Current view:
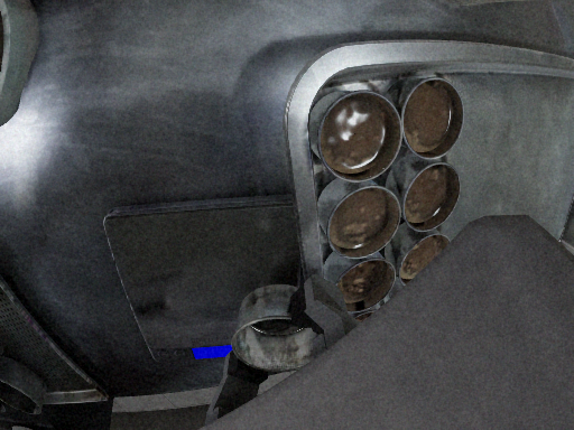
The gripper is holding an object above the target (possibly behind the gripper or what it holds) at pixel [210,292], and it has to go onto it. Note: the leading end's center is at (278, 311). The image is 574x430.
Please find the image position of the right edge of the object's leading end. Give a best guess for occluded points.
(316, 309)

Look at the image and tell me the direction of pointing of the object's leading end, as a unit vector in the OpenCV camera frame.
[-0.03, -0.46, 0.89]

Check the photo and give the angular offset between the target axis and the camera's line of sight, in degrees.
42°

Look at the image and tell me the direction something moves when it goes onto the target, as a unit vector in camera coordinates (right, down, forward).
[-0.22, -0.45, 0.86]

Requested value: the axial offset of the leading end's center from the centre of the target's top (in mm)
22.5 mm

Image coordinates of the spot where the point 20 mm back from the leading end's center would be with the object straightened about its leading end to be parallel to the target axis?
(287, 341)

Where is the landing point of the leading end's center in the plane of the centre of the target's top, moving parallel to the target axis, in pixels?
(270, 283)

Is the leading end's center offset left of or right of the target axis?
Right

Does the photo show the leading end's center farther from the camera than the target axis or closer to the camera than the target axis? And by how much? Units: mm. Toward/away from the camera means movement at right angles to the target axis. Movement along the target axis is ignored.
Closer, 0.6 mm

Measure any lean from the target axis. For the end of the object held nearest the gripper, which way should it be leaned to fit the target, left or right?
right

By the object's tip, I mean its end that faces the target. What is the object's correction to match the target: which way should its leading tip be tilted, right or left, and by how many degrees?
Left, 11 degrees

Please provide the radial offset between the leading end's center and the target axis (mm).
34.1 mm

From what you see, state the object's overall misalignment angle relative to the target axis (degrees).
11°
